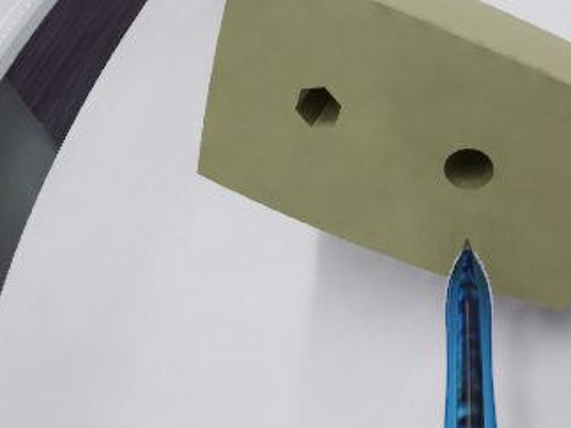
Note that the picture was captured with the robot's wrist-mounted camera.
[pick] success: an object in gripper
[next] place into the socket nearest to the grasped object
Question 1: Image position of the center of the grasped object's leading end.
(467, 239)

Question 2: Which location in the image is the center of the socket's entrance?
(468, 169)

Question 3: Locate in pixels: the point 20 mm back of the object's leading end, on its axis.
(468, 306)

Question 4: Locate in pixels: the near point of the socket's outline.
(470, 148)

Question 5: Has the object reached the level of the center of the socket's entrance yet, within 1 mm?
no

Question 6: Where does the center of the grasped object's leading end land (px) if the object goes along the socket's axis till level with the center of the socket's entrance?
(470, 190)

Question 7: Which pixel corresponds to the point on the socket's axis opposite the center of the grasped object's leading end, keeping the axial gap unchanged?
(465, 217)

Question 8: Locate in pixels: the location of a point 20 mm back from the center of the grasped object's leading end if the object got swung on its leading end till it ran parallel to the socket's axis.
(462, 306)

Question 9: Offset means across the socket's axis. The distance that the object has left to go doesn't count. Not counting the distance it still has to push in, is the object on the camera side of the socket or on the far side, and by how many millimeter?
On the far side, 6.8 mm.

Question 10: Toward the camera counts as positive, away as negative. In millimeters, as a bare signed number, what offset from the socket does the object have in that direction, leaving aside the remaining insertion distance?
-6.8

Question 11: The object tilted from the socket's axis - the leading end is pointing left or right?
left

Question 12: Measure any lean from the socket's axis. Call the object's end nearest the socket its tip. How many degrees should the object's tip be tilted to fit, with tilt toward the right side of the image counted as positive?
3°

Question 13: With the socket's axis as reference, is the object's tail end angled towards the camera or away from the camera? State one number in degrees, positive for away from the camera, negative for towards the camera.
0

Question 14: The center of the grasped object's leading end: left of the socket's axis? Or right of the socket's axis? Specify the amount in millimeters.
0.6 mm right
